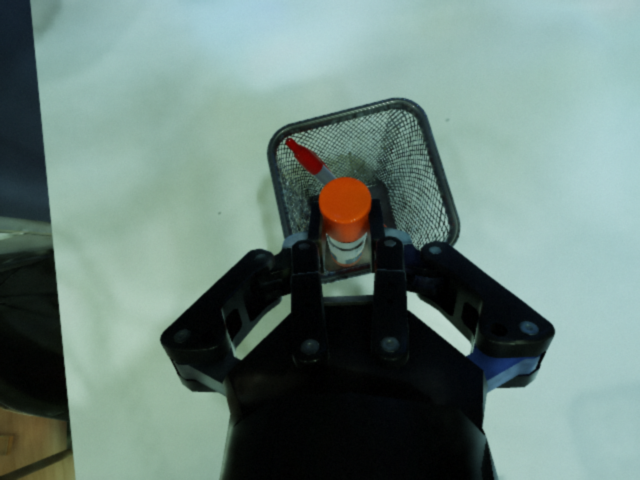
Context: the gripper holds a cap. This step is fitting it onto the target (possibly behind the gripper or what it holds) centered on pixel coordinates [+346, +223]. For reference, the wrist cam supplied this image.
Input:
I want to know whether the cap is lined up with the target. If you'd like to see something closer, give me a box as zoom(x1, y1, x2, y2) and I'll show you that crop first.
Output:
zoom(290, 180, 390, 280)
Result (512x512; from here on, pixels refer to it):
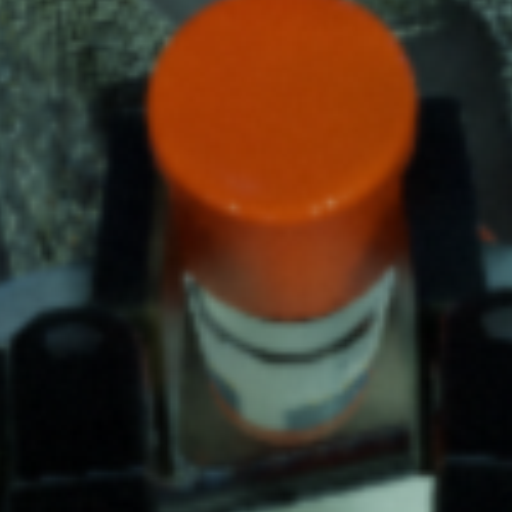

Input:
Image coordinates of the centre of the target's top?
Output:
[289, 223]

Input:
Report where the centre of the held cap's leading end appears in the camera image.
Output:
[287, 206]

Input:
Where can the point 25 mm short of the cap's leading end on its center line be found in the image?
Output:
[280, 97]

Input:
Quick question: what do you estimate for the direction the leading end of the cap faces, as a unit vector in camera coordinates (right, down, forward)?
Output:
[0.09, 0.38, 0.92]

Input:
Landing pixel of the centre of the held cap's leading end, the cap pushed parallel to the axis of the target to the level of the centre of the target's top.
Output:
[287, 227]

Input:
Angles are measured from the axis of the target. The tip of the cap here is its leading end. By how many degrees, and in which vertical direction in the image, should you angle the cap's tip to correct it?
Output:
11° up

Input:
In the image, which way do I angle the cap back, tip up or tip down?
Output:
Tip up

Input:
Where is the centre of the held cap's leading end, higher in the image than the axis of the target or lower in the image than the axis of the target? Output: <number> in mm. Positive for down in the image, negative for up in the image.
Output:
+0.5

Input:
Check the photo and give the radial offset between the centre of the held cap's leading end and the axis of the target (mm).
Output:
0.5 mm
